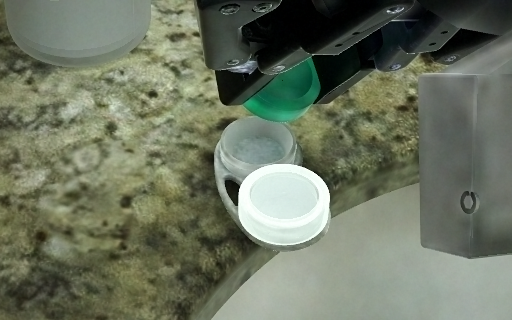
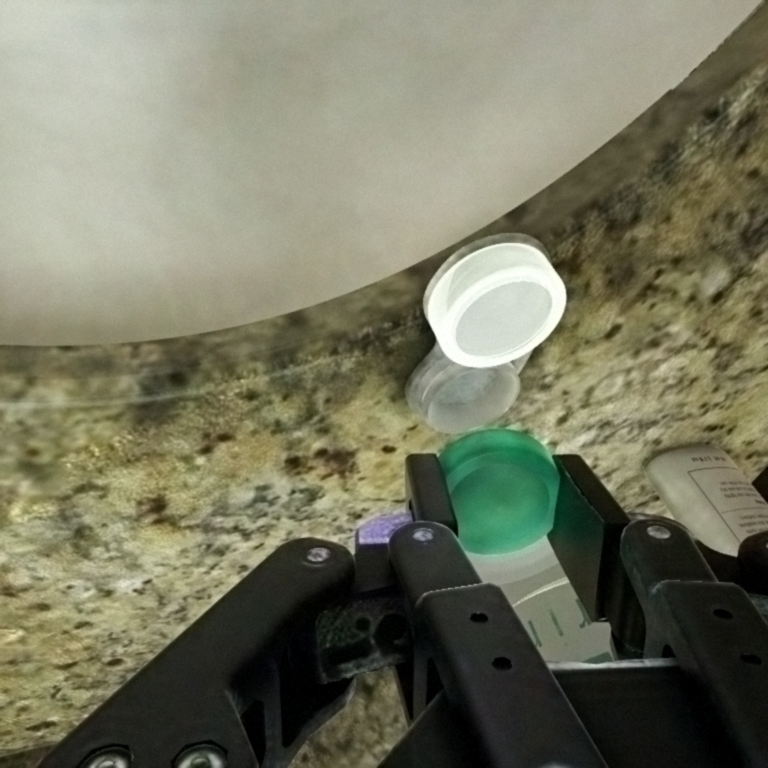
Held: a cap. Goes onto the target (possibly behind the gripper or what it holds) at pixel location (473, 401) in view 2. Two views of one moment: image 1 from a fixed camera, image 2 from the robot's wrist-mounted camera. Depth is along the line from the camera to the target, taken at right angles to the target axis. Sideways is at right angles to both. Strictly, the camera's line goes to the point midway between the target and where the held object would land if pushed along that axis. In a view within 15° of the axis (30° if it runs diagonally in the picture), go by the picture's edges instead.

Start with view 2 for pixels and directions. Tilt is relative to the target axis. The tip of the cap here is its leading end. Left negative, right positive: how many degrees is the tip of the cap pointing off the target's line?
5°

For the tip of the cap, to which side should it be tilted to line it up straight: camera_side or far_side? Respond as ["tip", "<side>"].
["tip", "camera_side"]

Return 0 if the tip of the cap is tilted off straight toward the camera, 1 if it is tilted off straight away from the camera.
1

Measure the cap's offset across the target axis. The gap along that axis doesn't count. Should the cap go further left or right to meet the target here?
right
